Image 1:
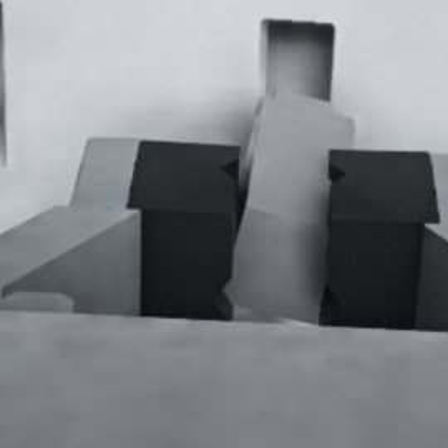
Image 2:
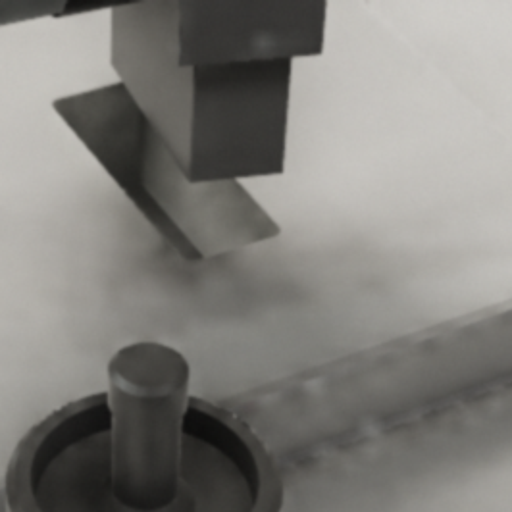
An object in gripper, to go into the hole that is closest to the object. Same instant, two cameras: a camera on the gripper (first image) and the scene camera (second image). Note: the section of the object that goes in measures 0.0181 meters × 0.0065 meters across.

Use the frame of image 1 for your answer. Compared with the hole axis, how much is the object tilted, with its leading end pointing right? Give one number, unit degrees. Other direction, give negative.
-3.2
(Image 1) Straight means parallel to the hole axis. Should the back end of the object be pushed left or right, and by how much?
Left, 3.2°
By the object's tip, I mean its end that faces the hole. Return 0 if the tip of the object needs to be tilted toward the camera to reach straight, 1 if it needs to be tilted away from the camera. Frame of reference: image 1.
0
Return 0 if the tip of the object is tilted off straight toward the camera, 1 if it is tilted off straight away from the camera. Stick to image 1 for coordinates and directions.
1
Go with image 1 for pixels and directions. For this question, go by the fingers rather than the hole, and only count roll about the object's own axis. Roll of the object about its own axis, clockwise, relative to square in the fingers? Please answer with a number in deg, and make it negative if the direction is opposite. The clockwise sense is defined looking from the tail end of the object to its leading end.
12.1
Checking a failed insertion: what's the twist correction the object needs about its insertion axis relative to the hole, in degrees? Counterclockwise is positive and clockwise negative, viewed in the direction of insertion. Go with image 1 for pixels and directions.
11.7°
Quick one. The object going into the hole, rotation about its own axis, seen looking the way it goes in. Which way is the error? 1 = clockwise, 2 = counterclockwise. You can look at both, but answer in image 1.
1
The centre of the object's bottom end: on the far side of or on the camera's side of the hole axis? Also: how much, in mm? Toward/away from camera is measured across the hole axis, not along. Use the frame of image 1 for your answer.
Far side, 4.4 mm
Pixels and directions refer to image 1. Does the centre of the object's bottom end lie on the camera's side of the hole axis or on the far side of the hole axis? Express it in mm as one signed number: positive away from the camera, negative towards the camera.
4.4
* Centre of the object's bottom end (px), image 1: (282, 176)
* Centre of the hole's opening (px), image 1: (293, 111)
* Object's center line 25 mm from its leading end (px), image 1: (280, 263)
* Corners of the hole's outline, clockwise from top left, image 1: (260, 18), (335, 24), (324, 199), (252, 193)
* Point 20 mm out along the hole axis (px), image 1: (275, 195)
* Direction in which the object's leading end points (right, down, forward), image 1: [0.06, -0.30, 0.95]
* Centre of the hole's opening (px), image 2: (163, 164)
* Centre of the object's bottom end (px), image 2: (193, 116)
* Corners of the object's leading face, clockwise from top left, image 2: (110, 63), (197, 56), (283, 173), (189, 182)
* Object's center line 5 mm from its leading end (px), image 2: (196, 44)
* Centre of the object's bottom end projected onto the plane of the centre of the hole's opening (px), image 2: (189, 200)
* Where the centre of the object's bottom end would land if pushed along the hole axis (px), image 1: (287, 147)
